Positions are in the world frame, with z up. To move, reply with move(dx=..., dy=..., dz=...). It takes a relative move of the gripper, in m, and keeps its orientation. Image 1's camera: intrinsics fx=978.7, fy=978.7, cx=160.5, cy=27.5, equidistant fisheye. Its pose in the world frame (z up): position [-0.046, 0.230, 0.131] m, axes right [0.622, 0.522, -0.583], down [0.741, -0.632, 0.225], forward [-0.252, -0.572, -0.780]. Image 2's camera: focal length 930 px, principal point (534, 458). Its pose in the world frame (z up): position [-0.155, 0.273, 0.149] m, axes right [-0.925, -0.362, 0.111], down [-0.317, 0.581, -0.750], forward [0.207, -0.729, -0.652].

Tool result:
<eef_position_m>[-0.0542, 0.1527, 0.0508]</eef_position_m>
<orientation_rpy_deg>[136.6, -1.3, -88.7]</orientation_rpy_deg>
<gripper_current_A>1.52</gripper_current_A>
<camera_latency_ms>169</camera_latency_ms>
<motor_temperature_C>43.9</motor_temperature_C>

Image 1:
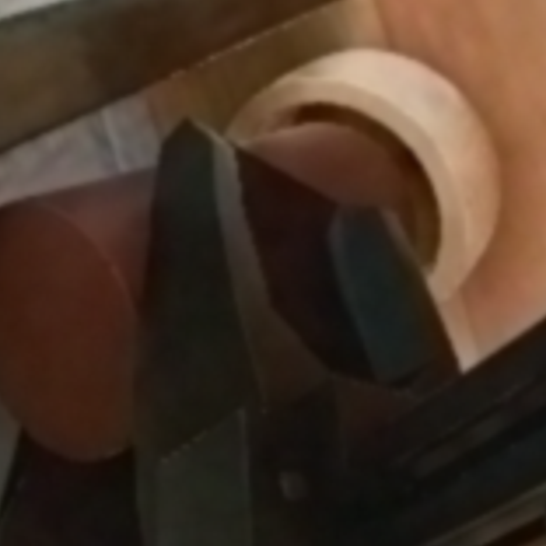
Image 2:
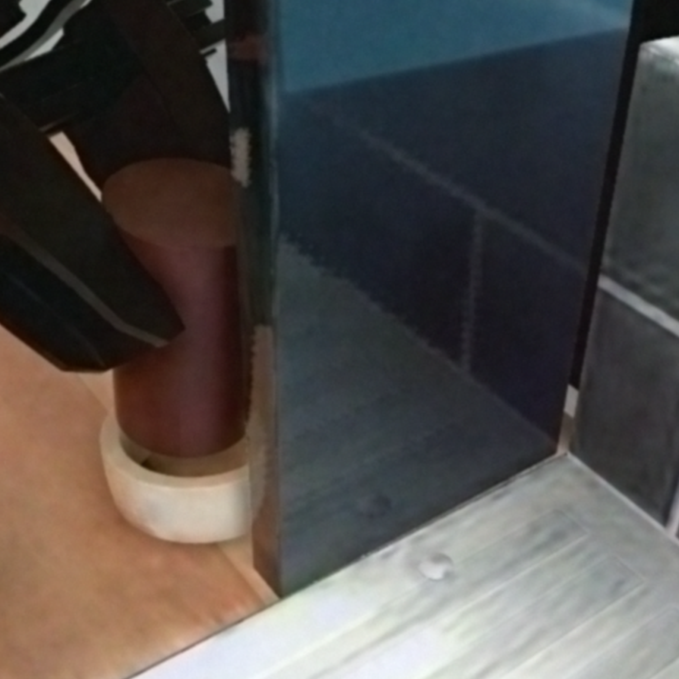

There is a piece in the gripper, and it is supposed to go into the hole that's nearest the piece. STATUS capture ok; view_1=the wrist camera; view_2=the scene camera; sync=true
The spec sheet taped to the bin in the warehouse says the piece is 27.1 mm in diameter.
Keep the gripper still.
move(dx=0.0000, dy=0.0000, dz=0.0000)
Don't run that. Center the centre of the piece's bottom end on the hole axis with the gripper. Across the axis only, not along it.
move(dx=-0.0005, dy=-0.0033, dz=0.0000)
